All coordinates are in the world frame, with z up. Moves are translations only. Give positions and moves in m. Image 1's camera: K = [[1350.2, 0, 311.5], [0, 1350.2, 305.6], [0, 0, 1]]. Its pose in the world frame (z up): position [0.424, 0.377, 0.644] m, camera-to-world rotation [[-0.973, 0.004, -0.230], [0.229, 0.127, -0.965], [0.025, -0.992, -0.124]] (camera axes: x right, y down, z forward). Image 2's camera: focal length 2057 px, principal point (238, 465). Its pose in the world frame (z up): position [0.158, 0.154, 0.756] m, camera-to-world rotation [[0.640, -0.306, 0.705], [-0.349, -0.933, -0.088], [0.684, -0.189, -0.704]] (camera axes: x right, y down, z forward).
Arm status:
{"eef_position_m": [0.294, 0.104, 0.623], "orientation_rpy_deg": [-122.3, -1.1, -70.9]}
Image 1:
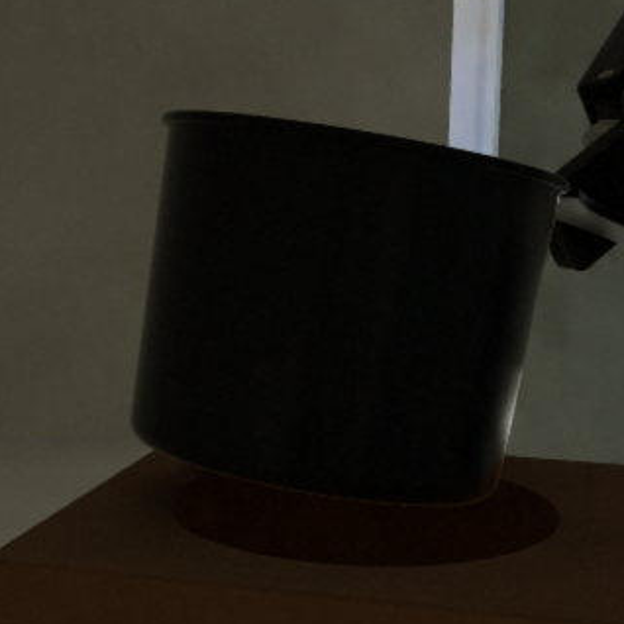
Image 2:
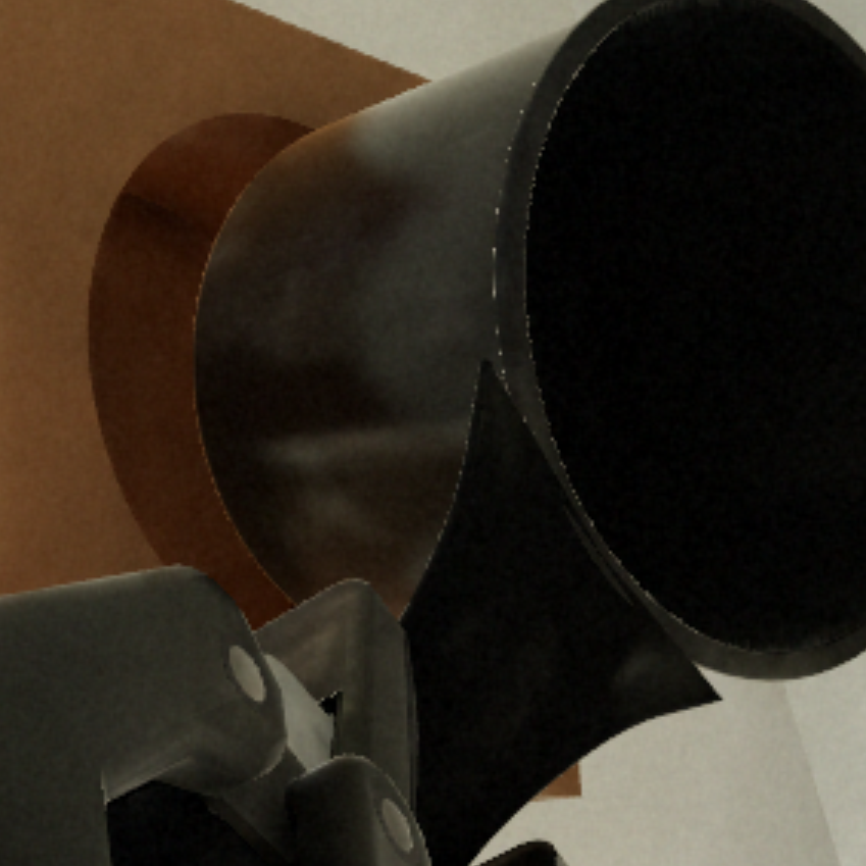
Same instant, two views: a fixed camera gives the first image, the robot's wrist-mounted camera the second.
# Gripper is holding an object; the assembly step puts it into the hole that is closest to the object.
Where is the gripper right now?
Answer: [0.294, 0.104, 0.623]
